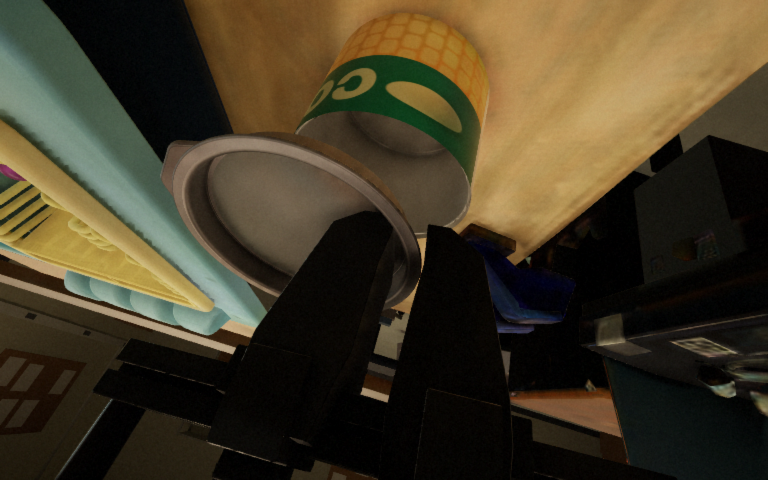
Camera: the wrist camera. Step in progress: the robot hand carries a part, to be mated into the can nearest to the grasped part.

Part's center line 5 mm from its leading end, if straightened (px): (303, 240)
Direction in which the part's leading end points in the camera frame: [0.23, -0.75, 0.62]
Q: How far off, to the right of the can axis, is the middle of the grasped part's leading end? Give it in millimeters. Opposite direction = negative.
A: -14.8
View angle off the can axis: 53°
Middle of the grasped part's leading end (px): (310, 225)
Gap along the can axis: 30.2 mm
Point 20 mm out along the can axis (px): (361, 231)
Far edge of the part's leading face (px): (296, 273)
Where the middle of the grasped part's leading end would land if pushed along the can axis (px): (345, 146)
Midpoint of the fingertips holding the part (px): (411, 247)
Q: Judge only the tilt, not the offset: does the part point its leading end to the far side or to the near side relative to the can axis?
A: Far side
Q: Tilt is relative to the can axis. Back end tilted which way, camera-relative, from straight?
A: Toward the camera.
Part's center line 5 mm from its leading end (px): (303, 238)
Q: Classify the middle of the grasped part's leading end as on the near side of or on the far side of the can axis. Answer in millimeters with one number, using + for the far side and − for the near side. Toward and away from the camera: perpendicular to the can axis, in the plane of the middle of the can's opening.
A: -11.8
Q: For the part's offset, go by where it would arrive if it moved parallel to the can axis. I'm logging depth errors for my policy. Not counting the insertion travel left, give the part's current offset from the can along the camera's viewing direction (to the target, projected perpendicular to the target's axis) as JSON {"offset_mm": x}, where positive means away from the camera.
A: {"offset_mm": -11.8}
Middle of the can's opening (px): (378, 185)
